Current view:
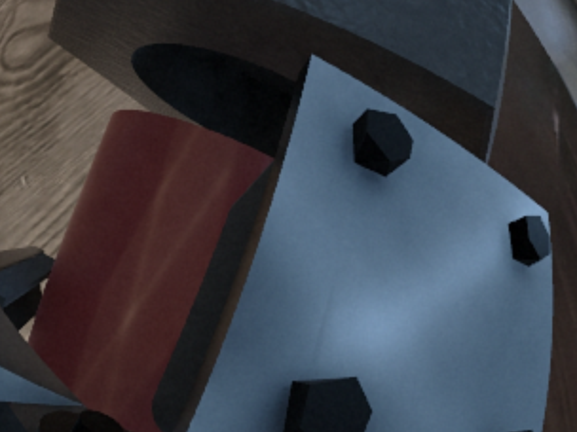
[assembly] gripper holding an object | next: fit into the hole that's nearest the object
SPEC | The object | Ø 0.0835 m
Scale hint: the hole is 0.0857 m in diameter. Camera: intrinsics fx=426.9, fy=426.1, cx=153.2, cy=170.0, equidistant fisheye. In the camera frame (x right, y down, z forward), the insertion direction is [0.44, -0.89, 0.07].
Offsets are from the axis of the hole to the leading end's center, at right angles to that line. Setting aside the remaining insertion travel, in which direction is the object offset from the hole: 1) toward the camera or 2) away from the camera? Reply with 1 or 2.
2
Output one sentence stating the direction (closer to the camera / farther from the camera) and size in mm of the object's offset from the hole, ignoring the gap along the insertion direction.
The object is 6.5 mm farther from the camera.
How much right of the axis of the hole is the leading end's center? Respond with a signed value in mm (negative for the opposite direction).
-0.3
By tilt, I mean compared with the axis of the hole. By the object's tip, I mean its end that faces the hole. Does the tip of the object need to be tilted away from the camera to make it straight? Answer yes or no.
no
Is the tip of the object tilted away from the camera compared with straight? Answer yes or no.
yes
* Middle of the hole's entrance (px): [255, 121]
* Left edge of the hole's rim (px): [133, 68]
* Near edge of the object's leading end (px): [244, 143]
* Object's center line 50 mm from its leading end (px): [162, 318]
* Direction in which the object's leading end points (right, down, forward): [0.43, -0.89, 0.13]
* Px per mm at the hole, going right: 3.2
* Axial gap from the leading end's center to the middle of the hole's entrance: 17.8 mm
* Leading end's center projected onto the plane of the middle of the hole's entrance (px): [252, 126]
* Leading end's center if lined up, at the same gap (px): [231, 173]
